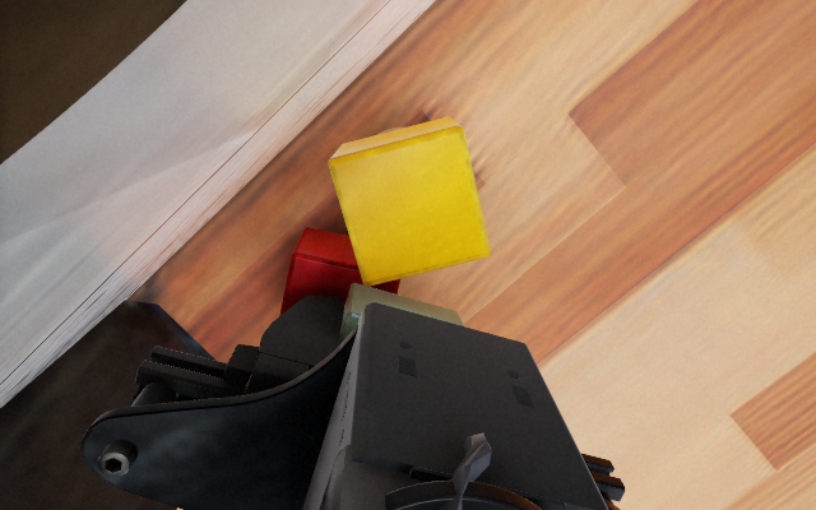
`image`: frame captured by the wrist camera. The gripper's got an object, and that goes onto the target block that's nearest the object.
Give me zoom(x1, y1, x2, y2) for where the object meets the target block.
zoom(250, 70, 690, 510)
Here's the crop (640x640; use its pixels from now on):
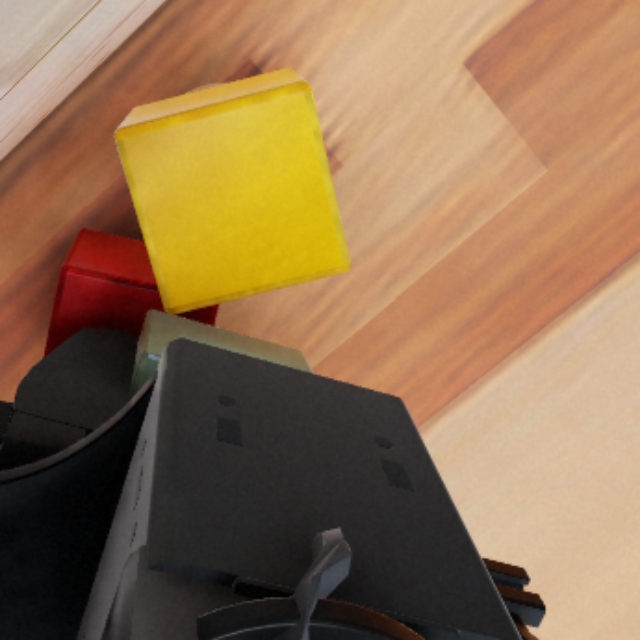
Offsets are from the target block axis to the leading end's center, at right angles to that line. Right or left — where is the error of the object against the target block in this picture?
Right
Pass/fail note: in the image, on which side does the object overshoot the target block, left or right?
Right
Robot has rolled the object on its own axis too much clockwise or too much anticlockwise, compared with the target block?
clockwise
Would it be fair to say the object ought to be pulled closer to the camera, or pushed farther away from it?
pulled
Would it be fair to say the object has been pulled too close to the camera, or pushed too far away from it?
pushed
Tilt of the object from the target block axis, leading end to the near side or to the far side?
Far side
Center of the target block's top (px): (125, 355)
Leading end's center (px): (203, 403)
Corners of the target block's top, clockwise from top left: (60, 265), (221, 299), (186, 440), (32, 409)
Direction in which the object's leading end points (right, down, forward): [-0.06, -0.19, 0.98]
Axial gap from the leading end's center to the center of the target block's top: 8 mm
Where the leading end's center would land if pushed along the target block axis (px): (203, 385)
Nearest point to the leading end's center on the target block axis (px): (122, 372)
